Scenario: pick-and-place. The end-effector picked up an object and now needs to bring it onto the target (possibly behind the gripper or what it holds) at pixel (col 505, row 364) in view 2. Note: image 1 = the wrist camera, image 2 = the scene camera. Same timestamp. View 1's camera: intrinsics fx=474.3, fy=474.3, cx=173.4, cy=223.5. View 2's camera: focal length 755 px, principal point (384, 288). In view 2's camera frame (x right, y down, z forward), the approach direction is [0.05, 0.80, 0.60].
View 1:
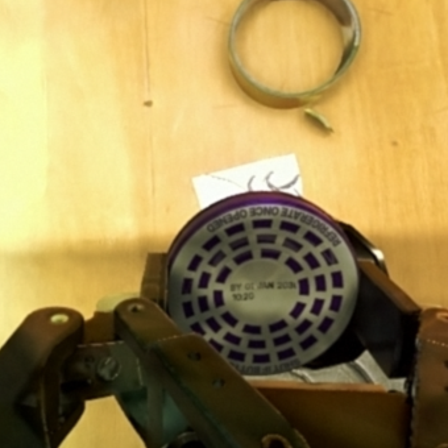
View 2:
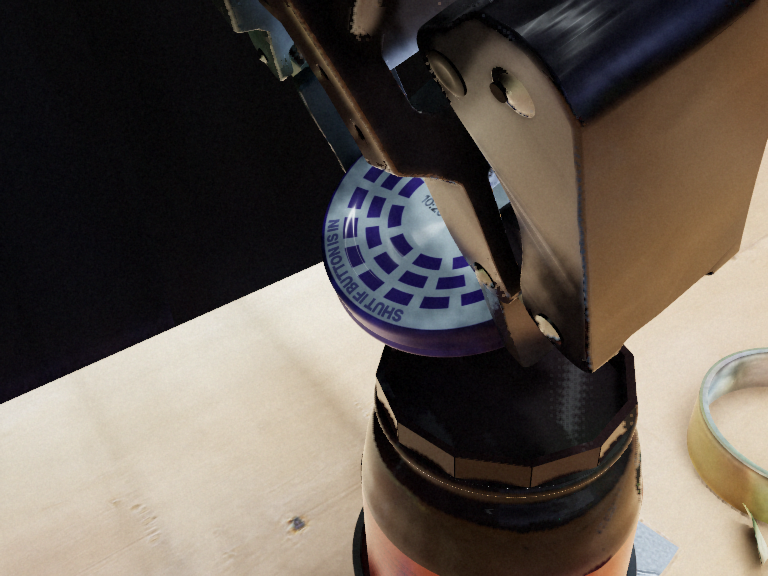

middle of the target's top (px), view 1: (313, 291)
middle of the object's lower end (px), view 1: (257, 282)
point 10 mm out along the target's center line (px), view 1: (317, 293)
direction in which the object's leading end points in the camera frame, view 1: [0.00, -0.34, 0.94]
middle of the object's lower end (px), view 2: (462, 230)
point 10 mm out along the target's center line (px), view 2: (507, 331)
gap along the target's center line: 23.9 mm
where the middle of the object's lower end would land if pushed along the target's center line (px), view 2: (461, 310)
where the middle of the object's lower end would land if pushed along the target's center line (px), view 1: (255, 279)
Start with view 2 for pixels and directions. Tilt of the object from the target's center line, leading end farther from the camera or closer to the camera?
farther
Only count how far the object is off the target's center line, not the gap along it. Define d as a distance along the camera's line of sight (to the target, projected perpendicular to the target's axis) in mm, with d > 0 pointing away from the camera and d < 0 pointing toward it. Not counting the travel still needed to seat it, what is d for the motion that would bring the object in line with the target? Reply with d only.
-19.5
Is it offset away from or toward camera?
Away
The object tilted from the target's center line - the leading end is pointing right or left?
right
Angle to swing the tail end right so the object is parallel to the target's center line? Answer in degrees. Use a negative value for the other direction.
14
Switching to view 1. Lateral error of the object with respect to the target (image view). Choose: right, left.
Left
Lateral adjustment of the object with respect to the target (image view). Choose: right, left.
Right
